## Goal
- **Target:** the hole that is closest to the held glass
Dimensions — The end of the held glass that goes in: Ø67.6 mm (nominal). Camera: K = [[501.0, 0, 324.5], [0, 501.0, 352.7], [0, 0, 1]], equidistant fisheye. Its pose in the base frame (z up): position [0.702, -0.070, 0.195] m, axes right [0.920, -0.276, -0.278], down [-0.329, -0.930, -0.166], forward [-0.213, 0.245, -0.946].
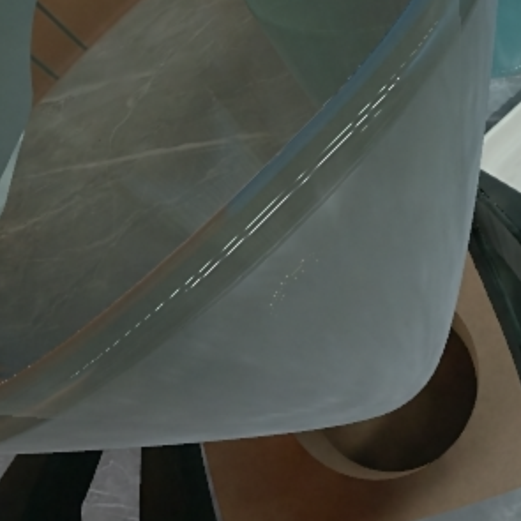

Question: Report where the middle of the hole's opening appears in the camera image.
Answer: (375, 375)
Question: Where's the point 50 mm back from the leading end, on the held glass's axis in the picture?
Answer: (310, 280)
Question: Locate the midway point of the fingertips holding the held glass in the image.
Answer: (288, 249)
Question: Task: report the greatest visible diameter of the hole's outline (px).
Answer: 204 px
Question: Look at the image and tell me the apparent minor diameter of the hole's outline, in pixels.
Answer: 198 px
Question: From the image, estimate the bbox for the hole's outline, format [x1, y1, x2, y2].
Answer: [278, 277, 478, 479]
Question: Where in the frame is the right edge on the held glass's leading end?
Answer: (445, 324)
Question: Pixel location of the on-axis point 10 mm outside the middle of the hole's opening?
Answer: (369, 371)
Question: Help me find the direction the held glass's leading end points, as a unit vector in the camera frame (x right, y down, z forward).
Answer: [0.27, 0.19, 0.94]
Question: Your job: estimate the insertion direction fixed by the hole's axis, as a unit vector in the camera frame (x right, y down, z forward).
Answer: [0.28, 0.17, 0.95]
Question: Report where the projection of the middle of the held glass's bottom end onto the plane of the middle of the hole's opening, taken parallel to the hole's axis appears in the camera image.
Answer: (359, 333)
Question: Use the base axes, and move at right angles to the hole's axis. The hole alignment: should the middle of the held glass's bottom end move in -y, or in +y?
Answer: -y
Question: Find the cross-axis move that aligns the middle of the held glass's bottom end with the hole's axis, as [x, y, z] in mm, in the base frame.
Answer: [0.8, -15.6, 0.0]
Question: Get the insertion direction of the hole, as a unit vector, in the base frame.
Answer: [0.00, 0.00, -1.00]
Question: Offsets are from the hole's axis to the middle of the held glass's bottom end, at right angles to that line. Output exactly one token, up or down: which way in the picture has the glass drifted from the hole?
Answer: up
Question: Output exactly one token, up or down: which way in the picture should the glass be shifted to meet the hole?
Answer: down
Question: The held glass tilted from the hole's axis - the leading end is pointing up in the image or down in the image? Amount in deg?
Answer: Down, 1.4 deg
